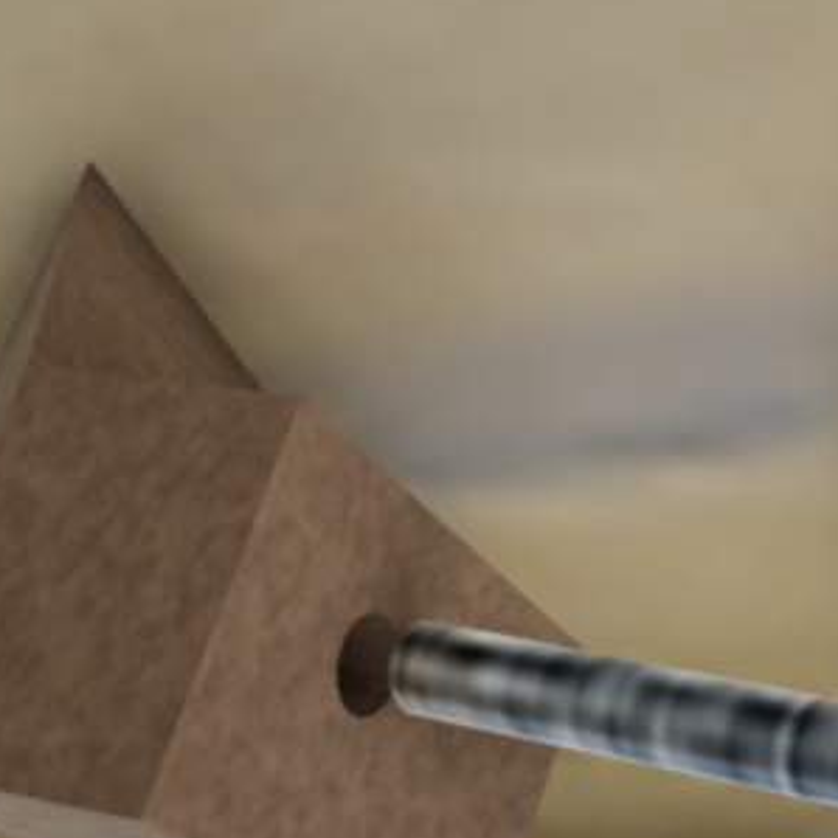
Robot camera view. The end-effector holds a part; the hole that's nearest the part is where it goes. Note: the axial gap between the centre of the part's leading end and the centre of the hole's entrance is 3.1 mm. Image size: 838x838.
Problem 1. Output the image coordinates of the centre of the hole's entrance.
(369, 665)

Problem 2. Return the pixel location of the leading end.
(411, 665)

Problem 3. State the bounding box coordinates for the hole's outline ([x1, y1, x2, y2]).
[337, 612, 400, 717]

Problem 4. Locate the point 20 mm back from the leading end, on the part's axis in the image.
(610, 706)

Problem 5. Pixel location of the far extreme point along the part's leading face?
(440, 670)

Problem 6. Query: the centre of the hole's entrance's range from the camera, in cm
22.0 cm

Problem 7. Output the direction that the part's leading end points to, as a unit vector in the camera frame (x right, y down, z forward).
[-0.86, -0.16, 0.49]

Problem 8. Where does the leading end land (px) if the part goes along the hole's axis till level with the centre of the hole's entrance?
(380, 660)

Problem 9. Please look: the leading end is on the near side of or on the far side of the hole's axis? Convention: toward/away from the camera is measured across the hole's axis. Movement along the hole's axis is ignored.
Far side

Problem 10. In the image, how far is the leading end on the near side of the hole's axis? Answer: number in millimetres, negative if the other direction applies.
-1.5

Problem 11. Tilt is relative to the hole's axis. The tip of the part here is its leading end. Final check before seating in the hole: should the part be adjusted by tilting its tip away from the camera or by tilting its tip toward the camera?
It should be adjusted by tilting its tip 3.9° toward the camera.

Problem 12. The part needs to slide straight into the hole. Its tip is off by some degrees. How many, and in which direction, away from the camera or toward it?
3.9 degrees, away from the camera.

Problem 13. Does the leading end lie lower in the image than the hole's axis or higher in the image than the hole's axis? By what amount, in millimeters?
0.6 mm higher

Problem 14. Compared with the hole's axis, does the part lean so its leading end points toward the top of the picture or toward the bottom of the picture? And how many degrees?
1.5° up

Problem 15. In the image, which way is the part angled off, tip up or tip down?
Tip up
